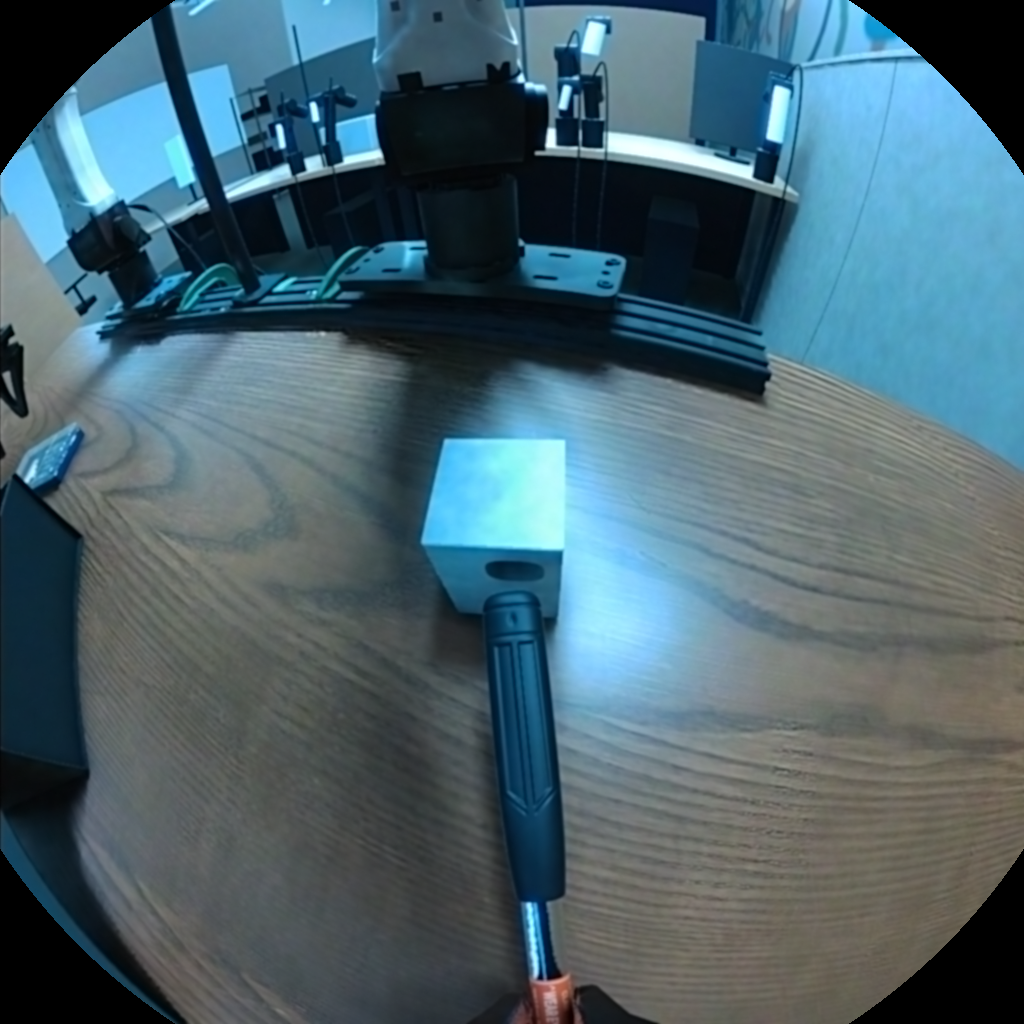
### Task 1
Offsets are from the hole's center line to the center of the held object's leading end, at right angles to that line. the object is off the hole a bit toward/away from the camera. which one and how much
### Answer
toward, 11.3 mm
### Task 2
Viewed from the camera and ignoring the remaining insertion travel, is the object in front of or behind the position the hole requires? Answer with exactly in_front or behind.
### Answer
in_front
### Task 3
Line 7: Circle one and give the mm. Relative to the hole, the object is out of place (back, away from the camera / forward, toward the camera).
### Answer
Forward, toward the camera, 11.3 mm
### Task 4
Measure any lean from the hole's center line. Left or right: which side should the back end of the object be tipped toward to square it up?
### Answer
Left
